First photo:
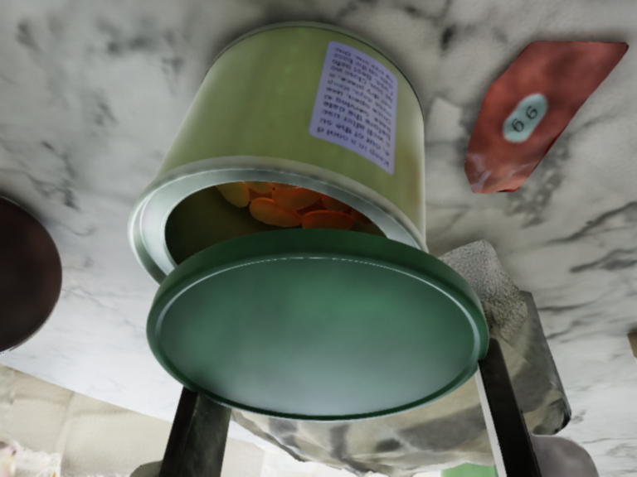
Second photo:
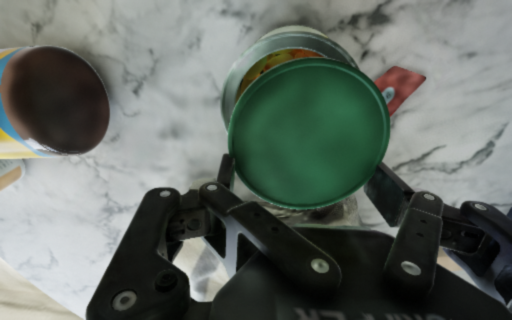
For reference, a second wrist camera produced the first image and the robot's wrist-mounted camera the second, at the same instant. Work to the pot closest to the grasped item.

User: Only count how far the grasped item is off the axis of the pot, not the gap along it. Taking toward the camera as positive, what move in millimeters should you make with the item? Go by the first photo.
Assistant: 5 mm
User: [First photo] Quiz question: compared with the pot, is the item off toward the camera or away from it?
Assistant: Away from it
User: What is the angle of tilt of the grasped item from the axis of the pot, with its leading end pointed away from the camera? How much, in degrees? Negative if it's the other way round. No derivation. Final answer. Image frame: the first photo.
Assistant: 7.1
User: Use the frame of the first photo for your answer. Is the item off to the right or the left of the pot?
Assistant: It's off to the right.
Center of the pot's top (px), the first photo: [277, 275]
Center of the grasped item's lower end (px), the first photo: [317, 339]
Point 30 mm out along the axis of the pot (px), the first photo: [255, 377]
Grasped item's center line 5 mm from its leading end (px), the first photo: [317, 355]
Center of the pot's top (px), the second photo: [289, 111]
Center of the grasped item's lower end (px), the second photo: [306, 140]
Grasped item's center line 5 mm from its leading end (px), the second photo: [308, 143]
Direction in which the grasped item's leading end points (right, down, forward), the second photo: [-0.02, -0.46, 0.89]
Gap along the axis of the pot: 15 mm
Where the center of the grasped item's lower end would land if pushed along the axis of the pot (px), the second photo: [305, 129]
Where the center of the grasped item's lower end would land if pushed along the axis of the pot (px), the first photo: [323, 293]
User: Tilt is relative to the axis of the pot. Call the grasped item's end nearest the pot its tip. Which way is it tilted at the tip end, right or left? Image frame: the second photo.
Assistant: left
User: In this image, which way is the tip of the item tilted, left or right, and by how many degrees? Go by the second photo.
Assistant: Left, 8.3 degrees
